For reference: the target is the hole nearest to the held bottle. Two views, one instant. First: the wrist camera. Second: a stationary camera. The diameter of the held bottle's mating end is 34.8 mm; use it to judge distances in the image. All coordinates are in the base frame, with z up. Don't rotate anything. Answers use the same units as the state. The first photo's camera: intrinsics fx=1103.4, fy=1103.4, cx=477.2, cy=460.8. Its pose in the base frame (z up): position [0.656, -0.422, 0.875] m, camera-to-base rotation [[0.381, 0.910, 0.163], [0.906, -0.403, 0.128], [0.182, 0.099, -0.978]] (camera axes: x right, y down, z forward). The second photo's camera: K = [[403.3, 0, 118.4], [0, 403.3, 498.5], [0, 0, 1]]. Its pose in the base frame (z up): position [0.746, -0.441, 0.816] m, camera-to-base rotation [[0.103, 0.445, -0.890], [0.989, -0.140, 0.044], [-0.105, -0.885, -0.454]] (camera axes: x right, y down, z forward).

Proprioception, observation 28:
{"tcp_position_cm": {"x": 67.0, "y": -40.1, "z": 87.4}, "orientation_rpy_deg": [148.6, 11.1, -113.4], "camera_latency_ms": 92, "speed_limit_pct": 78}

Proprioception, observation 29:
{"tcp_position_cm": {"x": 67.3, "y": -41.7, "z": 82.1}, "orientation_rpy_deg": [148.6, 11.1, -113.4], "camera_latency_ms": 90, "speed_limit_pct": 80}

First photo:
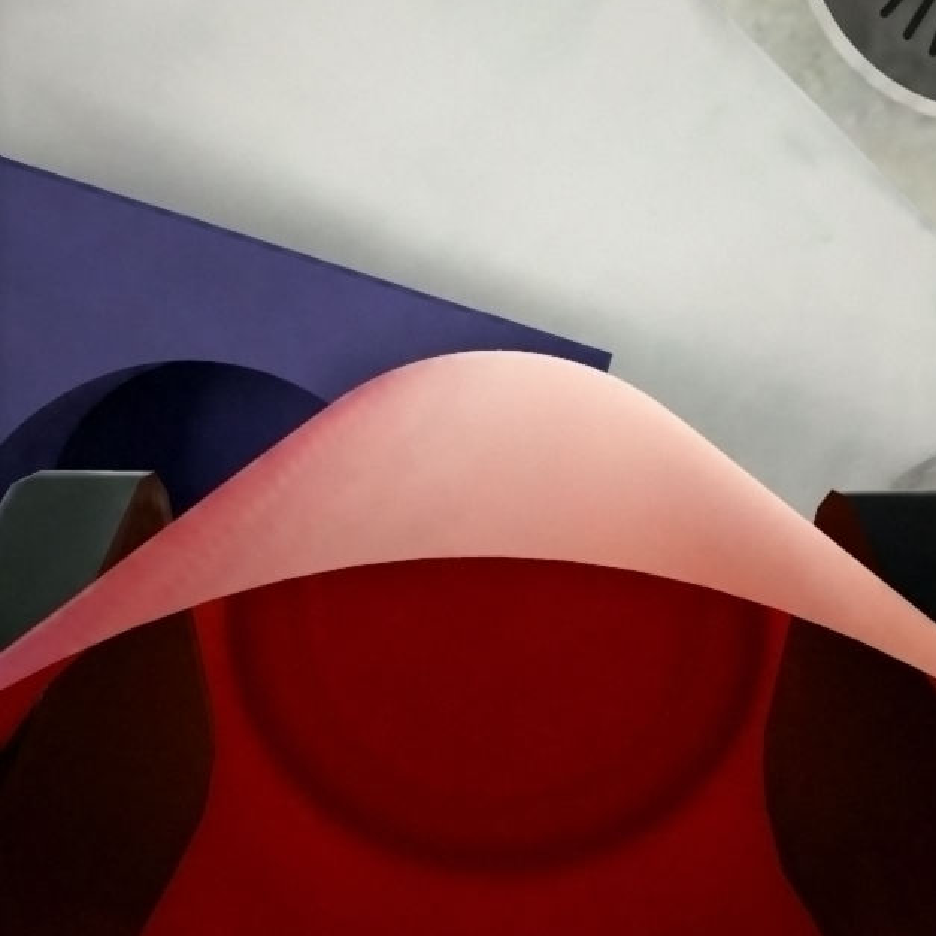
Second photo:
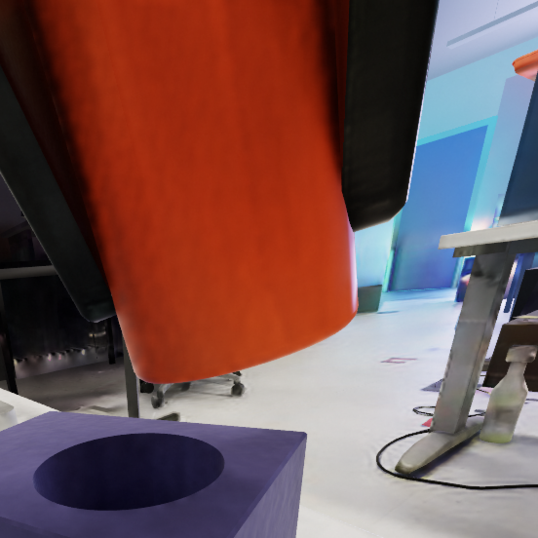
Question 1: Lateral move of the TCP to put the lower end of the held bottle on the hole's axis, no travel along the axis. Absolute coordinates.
{"x": 66.7, "y": -43.7, "z": 82.1}
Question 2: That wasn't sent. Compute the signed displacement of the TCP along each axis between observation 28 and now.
{"x": 0.3, "y": -1.6, "z": -5.3}
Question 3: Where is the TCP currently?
{"x": 67.3, "y": -41.7, "z": 82.1}
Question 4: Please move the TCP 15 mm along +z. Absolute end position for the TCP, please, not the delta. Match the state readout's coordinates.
{"x": 67.3, "y": -41.7, "z": 83.6}
